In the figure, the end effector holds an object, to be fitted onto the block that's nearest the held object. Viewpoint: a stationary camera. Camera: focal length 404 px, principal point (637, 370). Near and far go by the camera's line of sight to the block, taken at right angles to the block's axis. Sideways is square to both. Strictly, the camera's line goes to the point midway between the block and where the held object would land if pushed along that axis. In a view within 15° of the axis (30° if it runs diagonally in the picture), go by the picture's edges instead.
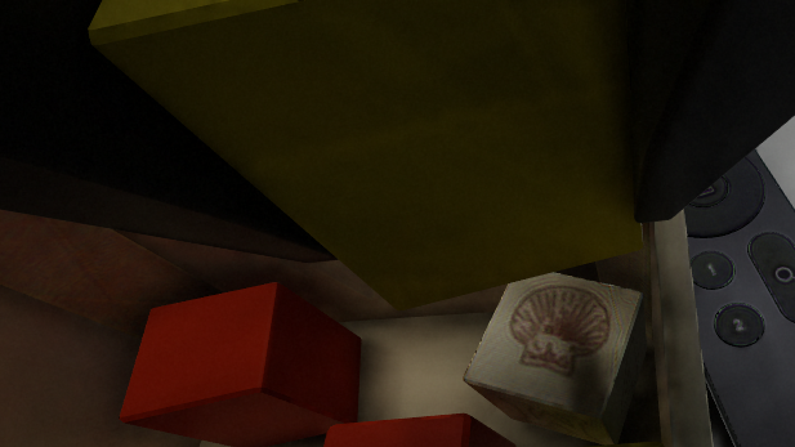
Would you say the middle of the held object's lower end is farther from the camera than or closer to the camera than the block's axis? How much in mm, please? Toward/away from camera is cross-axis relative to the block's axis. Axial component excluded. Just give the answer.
Farther, 1.5 mm
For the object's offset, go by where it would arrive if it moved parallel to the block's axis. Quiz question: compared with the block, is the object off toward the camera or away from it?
Away from it
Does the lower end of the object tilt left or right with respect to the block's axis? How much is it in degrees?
Right, 0.5 degrees
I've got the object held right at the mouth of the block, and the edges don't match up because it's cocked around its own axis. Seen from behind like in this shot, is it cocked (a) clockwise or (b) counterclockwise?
b
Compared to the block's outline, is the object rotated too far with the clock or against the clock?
against
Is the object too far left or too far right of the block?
right
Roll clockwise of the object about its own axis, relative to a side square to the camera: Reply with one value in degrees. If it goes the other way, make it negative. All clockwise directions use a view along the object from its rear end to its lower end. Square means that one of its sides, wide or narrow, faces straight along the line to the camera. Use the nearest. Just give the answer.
10.0
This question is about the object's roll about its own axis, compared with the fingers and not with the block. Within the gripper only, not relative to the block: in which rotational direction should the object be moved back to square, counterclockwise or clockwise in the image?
Clockwise
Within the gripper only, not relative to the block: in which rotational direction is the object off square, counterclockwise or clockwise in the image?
Counterclockwise
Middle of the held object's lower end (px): (507, 192)
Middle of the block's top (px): (555, 333)
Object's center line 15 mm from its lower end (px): (450, 66)
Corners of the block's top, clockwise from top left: (516, 262), (645, 289), (601, 419), (458, 380)
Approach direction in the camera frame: [0.05, 0.39, 0.92]
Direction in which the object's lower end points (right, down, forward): [0.06, 0.39, 0.92]
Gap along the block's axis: 33.7 mm
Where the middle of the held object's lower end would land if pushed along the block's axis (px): (564, 322)
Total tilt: 0.9 degrees
